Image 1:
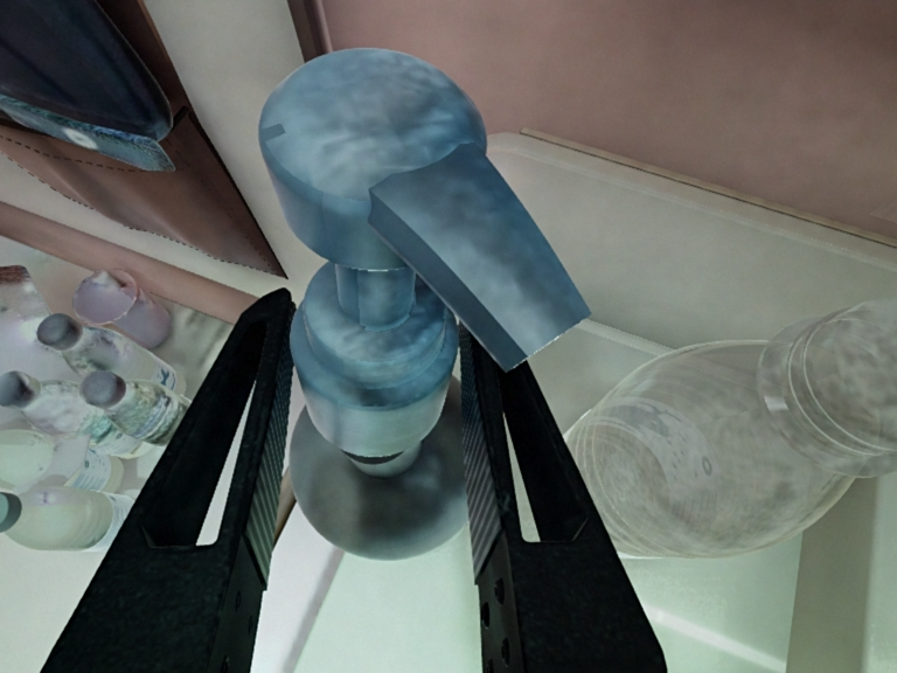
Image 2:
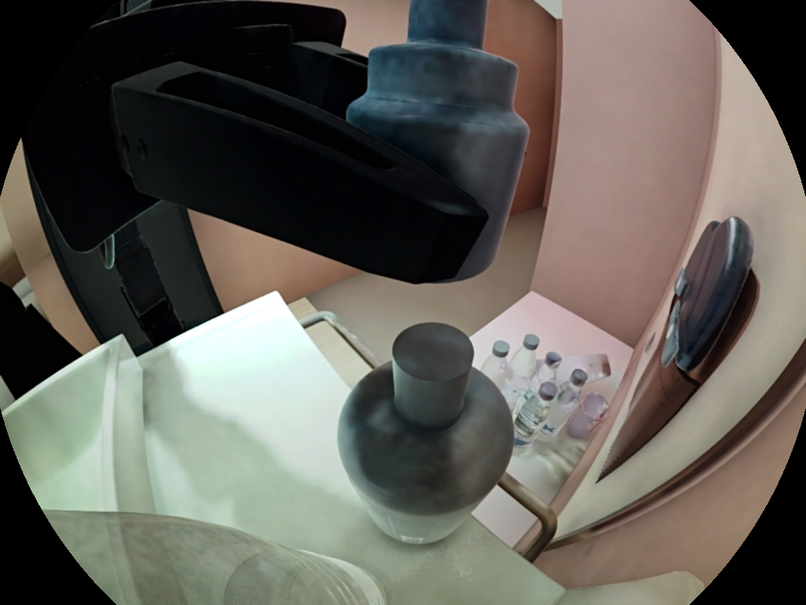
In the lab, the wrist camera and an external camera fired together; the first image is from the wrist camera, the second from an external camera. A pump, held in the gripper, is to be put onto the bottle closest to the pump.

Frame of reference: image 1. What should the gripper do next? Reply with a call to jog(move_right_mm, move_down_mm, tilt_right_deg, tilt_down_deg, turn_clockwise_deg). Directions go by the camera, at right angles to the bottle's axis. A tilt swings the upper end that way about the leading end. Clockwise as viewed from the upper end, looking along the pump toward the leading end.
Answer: jog(-4.6, -1.5, -6, 8, 0)
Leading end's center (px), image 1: (376, 391)
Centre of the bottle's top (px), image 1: (375, 421)
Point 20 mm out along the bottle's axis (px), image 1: (365, 403)
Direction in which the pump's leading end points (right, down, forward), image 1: [-0.12, 0.50, 0.86]
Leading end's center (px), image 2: (425, 237)
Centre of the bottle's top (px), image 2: (433, 348)
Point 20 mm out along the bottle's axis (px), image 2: (437, 290)
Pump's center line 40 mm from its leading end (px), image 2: (446, 27)
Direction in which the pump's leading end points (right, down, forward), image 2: [-0.05, 0.70, 0.72]
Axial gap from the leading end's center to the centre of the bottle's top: 35.4 mm
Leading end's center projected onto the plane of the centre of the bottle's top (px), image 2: (421, 357)
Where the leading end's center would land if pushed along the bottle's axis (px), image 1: (391, 426)
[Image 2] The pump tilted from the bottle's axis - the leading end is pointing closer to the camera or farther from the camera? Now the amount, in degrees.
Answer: Farther, 9°
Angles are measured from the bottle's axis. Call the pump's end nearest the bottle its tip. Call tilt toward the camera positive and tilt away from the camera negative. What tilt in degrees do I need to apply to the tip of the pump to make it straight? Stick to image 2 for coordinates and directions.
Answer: +9°
